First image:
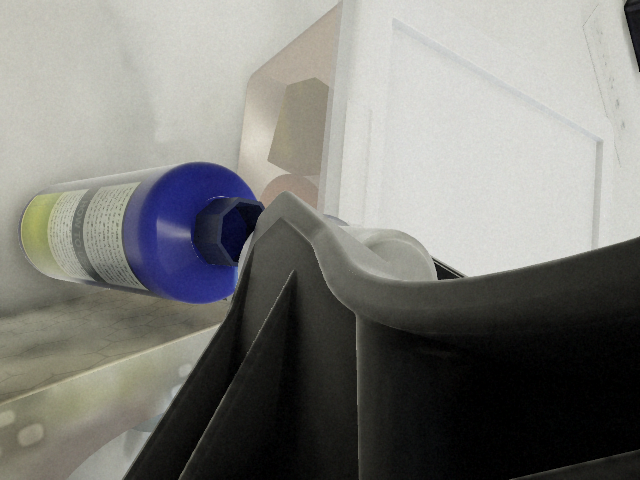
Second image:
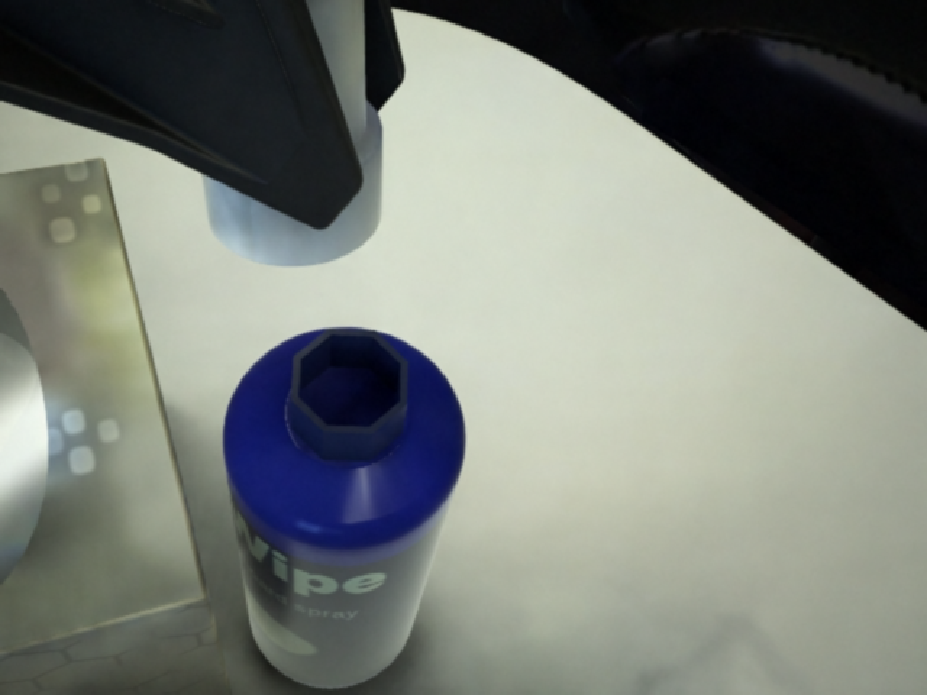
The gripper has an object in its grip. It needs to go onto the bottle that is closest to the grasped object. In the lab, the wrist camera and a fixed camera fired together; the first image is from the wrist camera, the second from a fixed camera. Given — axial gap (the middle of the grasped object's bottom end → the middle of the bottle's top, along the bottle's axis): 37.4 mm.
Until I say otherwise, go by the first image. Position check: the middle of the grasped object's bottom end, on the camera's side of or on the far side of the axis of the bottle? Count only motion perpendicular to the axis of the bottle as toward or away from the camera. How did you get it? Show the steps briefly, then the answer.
The first image: leading end at (290,269), bottle at (246,233)
The second image: leading end at (295,211), bottle at (349,380)
Let g be the gap along the axis, d the offset away from the first image's camera, and s the offset downward in the first image
s ≈ 9.9 mm
In the first image it looks 11.2 mm out along the axis: 0.59 g + 0.81 d - 0.04 s = 11.2
In the second image it looks 27.5 mm out along the axis: 0.45 g - 0.89 d - 0.09 s = 27.5
Solving: g = 37.5 mm, d = -13.0 mm
=> Camera's side

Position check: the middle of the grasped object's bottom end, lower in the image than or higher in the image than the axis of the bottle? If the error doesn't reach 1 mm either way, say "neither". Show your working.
Leading end at (290,269), bottle at (246,233)
Gap along the axis ≈ 37.4 mm
Pushed straight on, it lands at (210,263)
Its miss has a component of 31.3 px down in the image
Scale that way ≈ 3.17 px/mm
Offset = 31.3 / 3.17 = 9.9 mm
=> Lower

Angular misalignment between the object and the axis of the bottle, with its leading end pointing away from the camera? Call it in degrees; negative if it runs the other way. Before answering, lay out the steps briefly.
If it were straight, the object would be seen about 41° from end-on
It's seen about 25° from end-on
Its rear end leans 41 - 25 = 16° towards the camera, so its leading end points away from the camera
=> 16

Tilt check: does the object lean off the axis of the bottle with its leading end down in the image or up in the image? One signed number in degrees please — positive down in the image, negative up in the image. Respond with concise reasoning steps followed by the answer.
Leading end at (290,269)
10 mm back along its center line: (306,273)
If it were straight, that would be at (316,271)
The difference has a component of 1.5 px down in the image
At about 4.09 px/mm, that's 1.5 / 4.09 = 0.4 mm
Its rear end leans asin(0.4 / 10) = 2° that way, so its leading end points up in the image
=> -2
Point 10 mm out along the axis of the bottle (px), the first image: (266,233)
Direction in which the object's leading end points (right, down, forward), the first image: [-0.46, -0.04, 0.89]
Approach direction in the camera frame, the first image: [-0.69, -0.01, 0.72]
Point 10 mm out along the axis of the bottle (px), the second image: (351,356)
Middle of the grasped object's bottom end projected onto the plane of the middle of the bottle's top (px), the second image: (296,320)

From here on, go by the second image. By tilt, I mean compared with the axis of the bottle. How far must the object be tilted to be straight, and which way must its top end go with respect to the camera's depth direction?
16 degrees, top end toward the camera

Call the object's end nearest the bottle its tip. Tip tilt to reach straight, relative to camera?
16° away from the camera.

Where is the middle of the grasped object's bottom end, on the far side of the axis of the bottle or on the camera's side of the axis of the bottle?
Far side

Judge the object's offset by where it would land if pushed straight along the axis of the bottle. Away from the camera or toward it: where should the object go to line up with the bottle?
Toward it
